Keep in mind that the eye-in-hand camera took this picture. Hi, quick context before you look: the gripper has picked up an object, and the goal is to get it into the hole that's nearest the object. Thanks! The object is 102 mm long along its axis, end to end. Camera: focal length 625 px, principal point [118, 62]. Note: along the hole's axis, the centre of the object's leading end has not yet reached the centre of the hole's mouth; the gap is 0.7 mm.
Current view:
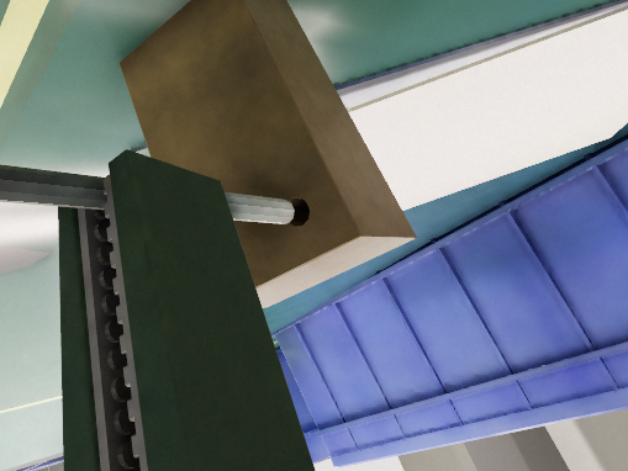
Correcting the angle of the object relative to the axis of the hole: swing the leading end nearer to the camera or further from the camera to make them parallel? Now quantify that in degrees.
further, 2.1 degrees
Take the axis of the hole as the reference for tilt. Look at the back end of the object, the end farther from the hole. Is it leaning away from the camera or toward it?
Away
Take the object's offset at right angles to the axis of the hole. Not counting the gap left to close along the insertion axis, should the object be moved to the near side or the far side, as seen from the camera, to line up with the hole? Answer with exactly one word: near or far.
near
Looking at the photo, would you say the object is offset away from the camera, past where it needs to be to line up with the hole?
Yes
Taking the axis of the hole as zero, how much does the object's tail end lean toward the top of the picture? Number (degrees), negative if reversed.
0.9
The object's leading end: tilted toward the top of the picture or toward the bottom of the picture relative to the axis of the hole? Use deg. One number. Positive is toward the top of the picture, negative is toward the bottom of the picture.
-0.9
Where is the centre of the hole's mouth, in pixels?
[296, 211]
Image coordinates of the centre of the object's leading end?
[286, 212]
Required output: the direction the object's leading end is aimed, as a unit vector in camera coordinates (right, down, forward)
[0.74, 0.21, 0.64]
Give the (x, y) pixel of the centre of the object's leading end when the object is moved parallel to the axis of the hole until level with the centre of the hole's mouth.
[288, 212]
